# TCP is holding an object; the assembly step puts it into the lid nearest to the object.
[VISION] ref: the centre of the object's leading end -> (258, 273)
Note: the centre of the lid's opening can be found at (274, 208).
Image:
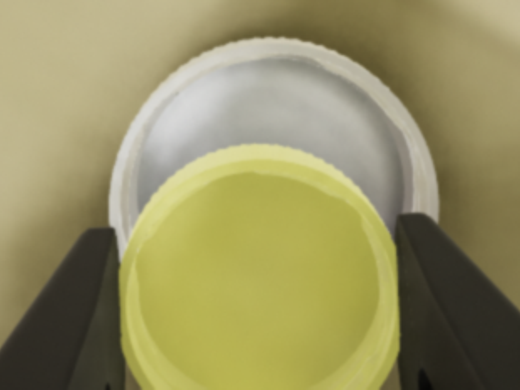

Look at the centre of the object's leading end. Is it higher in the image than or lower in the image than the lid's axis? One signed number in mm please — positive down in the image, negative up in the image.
4.9
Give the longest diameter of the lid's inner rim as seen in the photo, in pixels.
314 px
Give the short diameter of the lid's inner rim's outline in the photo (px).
307 px
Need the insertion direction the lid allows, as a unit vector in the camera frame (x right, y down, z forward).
[-0.02, -0.04, 1.00]
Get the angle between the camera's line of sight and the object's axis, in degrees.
17°
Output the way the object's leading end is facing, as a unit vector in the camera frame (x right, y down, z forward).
[-0.01, -0.03, 1.00]
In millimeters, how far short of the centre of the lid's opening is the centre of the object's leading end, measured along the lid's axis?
Hard to tell when looking along the axis: roughly 3 to 18 mm. A side view would settle it.
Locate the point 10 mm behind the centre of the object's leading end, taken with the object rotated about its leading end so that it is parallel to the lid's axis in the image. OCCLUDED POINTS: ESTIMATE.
(261, 303)
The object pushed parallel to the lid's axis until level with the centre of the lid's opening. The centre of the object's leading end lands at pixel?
(255, 249)
